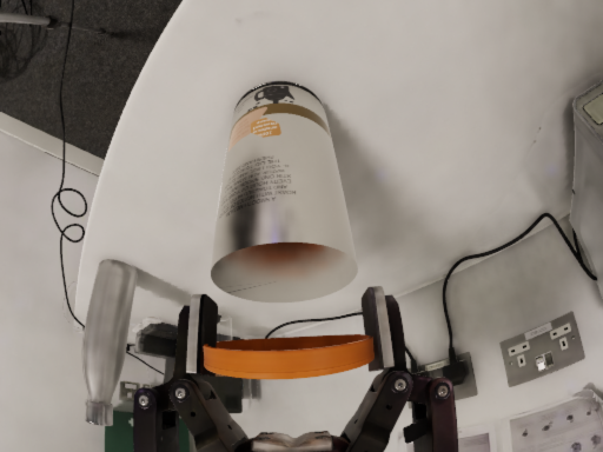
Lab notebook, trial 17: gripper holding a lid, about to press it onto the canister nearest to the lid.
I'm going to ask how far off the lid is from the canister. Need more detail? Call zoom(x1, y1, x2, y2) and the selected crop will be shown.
zoom(160, 192, 420, 452)
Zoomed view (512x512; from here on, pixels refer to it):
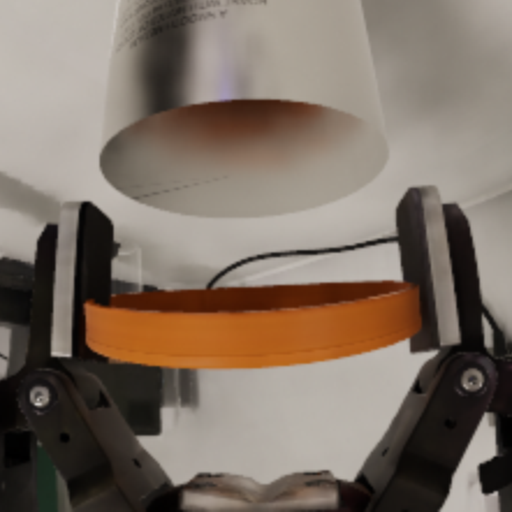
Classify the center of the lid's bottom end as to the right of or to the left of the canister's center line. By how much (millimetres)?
Right, 0.2 mm
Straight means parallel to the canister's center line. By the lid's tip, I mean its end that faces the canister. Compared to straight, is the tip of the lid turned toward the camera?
Yes
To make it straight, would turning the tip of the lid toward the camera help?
No
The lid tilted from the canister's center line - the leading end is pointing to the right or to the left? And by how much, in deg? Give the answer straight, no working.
0°
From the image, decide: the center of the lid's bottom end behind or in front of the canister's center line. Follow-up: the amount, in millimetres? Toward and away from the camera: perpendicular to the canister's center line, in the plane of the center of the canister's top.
Behind, 0.7 mm
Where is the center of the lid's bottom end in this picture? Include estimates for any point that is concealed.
[251, 295]
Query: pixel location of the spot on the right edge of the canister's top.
[386, 164]
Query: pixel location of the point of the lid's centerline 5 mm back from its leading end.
[253, 316]
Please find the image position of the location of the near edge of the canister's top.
[241, 98]
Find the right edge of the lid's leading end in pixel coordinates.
[411, 281]
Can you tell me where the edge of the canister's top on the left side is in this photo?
[102, 176]
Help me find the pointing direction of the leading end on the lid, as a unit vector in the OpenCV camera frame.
[-0.06, -0.94, 0.32]
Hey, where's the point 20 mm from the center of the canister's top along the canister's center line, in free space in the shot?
[248, 249]
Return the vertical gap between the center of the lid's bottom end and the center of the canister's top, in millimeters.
31.1 mm
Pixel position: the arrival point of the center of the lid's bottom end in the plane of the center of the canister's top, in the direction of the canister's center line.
[245, 173]
